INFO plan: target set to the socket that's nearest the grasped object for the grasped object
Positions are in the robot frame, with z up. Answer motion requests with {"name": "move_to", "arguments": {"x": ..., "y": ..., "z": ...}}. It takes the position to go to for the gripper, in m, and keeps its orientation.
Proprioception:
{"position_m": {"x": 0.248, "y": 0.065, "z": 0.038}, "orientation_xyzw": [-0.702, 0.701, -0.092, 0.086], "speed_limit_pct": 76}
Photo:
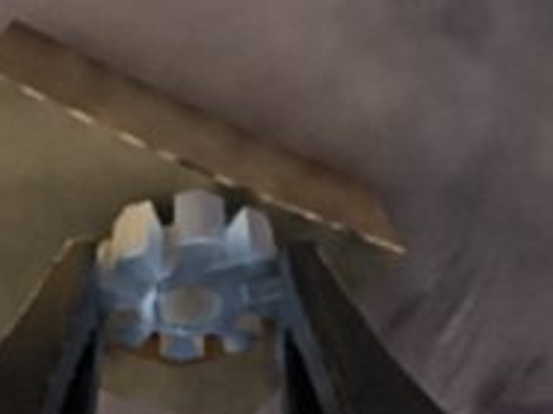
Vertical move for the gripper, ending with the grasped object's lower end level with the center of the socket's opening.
{"name": "move_to", "arguments": {"x": 0.248, "y": 0.065, "z": 0.034}}
